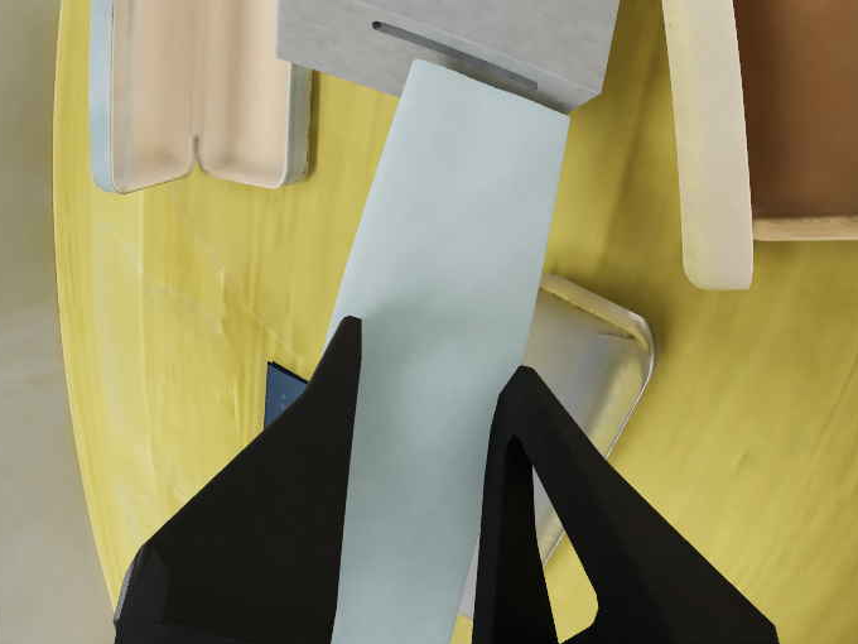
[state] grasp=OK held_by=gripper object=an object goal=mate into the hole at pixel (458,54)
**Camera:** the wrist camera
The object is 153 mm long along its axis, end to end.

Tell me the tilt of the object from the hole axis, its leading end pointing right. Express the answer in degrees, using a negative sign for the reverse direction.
-1
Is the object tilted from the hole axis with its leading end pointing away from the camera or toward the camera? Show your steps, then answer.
If it were straight, the object would be seen about 67° from end-on
It's seen about 61° from end-on
Its rear end leans 67 - 61 = 6° toward the camera, so its leading end points away from the camera
Final answer: away
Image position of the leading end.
[496, 88]
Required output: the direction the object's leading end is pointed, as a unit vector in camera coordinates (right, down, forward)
[0.23, -0.94, 0.24]
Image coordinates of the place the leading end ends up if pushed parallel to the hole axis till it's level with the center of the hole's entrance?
[501, 70]
